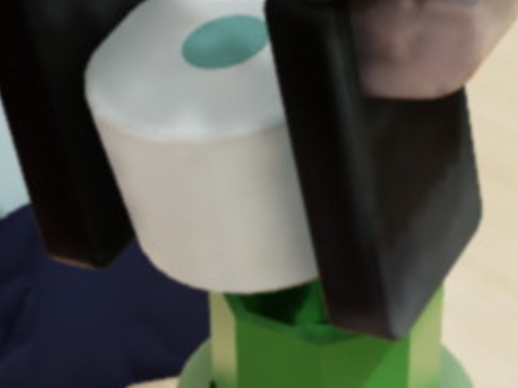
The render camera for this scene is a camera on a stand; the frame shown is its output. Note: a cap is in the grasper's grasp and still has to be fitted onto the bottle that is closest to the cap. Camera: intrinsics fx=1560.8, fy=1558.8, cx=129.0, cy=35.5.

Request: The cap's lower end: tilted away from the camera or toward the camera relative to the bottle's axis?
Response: away

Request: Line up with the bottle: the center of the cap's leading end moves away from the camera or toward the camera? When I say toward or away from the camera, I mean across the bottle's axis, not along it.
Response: toward

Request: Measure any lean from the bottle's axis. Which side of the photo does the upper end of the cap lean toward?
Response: The left.
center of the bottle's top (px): (324, 266)
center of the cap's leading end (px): (272, 197)
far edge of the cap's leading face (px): (272, 113)
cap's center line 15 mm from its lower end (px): (239, 86)
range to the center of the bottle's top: 16.8 cm
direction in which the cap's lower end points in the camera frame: [0.28, 0.81, 0.52]
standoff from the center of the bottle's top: 5.9 mm
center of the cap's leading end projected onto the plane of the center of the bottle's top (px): (273, 241)
